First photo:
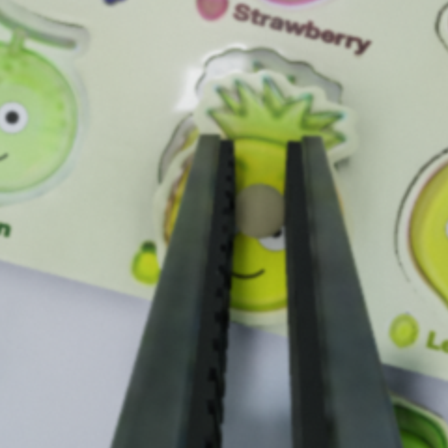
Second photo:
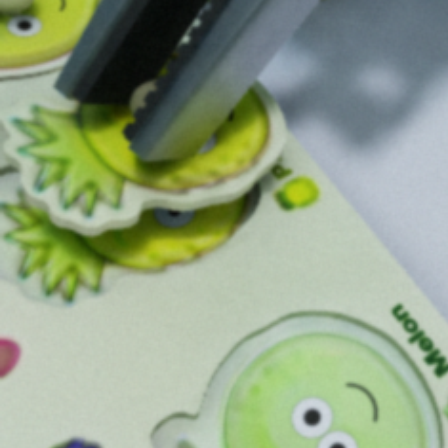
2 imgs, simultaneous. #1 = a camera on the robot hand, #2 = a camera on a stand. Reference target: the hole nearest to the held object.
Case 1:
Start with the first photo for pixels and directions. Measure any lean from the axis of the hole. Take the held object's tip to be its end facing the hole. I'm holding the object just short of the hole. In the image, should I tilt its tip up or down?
Down
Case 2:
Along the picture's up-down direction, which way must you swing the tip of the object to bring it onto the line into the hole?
Downward
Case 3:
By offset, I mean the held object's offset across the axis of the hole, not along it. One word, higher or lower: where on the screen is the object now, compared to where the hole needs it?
lower
